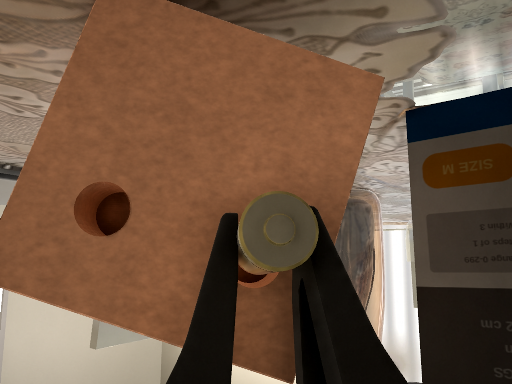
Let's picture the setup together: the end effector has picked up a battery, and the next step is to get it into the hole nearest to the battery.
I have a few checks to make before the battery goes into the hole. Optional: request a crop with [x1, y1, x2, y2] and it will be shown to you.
[190, 170, 320, 300]
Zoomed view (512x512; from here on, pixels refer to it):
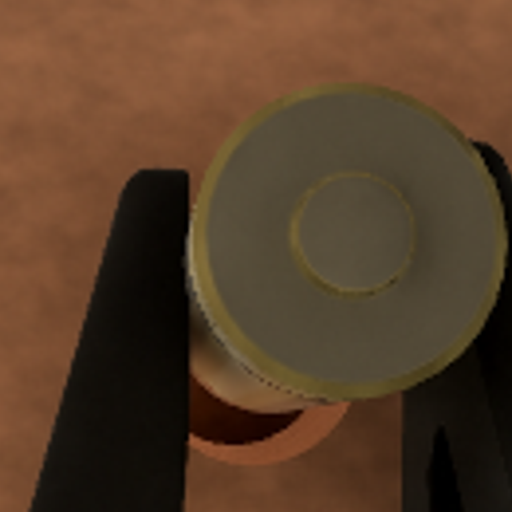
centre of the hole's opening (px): [253, 355]
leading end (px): [268, 313]
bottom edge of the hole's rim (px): [253, 465]
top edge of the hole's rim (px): [253, 246]
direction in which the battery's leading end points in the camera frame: [-0.07, 0.20, 0.98]
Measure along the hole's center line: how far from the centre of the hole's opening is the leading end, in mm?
Unclear from nearly end-on: about 0 to 11 mm. A look from the side would help.
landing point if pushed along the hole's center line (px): [264, 314]
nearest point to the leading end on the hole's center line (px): [257, 355]
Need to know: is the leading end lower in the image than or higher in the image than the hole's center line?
higher
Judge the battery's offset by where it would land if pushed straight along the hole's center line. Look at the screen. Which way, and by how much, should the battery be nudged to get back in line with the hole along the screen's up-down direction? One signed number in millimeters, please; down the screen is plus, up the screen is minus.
+3.0 mm
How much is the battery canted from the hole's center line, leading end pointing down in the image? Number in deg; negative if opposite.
4
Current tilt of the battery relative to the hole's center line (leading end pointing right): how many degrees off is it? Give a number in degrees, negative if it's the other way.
0
